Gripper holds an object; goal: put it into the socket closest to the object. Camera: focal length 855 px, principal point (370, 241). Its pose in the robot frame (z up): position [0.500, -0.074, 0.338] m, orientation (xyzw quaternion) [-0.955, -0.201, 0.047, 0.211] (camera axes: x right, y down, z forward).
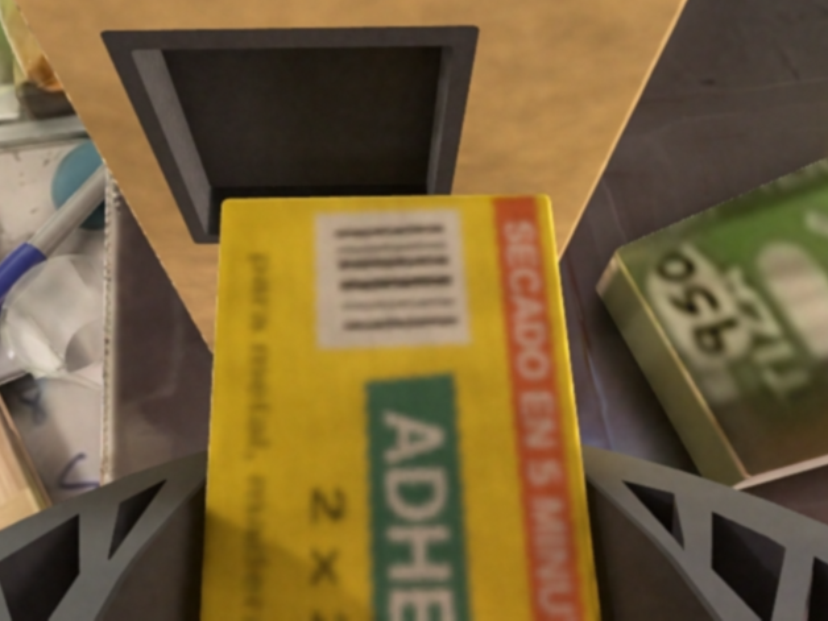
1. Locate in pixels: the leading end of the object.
(383, 273)
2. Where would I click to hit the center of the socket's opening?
(307, 158)
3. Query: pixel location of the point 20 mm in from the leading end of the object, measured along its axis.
(390, 400)
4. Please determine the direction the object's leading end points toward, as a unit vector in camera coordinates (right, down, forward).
[-0.04, -0.91, 0.41]
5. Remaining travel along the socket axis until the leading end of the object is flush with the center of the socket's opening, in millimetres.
18.4 mm
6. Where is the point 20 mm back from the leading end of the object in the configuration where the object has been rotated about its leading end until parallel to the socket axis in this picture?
(386, 400)
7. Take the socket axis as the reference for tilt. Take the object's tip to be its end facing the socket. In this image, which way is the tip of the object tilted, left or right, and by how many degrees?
Left, 2 degrees
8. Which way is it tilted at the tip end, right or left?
left
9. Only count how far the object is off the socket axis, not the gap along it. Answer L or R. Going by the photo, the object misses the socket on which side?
R
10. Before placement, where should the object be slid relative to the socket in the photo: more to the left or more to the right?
It should be slid more to the left.
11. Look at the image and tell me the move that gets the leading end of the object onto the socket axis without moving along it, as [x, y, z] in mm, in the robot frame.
[-10.8, -4.9, 4.1]
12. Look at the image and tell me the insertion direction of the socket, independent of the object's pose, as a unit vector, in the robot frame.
[-0.42, 0.91, 0.00]
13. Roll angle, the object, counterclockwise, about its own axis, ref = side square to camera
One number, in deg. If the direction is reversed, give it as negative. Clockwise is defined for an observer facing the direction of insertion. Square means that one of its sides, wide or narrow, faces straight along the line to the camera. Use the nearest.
-1
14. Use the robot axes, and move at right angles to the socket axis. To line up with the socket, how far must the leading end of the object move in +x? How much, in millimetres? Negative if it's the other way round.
-10.8
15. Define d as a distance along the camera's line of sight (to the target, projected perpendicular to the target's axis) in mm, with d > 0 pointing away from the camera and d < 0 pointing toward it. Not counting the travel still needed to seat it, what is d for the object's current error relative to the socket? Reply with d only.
3.7
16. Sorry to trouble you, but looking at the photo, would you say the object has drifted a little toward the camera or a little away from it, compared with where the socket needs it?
away
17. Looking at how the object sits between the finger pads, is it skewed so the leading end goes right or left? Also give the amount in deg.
1° left
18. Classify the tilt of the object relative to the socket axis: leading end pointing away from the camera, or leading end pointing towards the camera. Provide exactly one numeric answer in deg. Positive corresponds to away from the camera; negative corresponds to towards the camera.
-1
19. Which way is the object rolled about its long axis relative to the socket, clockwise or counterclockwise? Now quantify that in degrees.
0°
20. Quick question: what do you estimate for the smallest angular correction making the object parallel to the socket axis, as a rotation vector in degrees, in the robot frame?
[-1, 0, -2]
